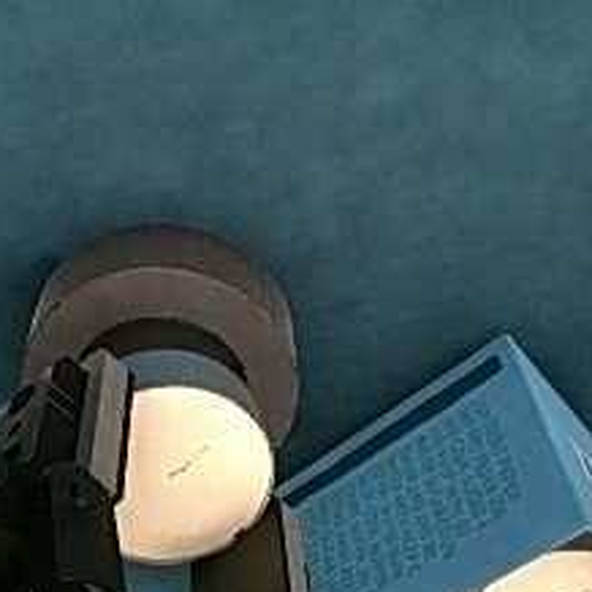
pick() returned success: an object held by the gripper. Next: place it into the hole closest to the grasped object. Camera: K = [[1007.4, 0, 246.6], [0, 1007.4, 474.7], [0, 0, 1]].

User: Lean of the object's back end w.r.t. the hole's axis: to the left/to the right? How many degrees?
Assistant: 7 degrees right

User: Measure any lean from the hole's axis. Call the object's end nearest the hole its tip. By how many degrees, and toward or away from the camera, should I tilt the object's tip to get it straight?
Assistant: 8 degrees, toward the camera.

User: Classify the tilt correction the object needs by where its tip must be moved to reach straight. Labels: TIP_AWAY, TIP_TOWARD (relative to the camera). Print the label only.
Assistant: TIP_TOWARD

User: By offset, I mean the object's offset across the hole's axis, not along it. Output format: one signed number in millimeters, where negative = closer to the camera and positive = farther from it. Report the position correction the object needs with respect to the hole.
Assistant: 11

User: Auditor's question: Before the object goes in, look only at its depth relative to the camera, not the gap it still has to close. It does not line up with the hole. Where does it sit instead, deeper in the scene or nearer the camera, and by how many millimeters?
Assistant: Nearer the camera, 11 mm

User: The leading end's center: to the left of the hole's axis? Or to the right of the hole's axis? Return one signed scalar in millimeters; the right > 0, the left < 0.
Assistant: 1
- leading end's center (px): (163, 438)
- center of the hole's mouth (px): (160, 394)
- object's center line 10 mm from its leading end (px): (168, 465)
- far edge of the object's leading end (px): (158, 520)
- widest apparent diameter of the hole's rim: 178 px
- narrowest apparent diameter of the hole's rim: 147 px
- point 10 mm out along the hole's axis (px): (158, 420)
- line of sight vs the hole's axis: 34 degrees
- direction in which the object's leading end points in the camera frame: [-0.16, -0.52, 0.84]
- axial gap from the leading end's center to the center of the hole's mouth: 32 mm
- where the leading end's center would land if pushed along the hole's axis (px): (170, 351)
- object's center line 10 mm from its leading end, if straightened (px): (161, 470)
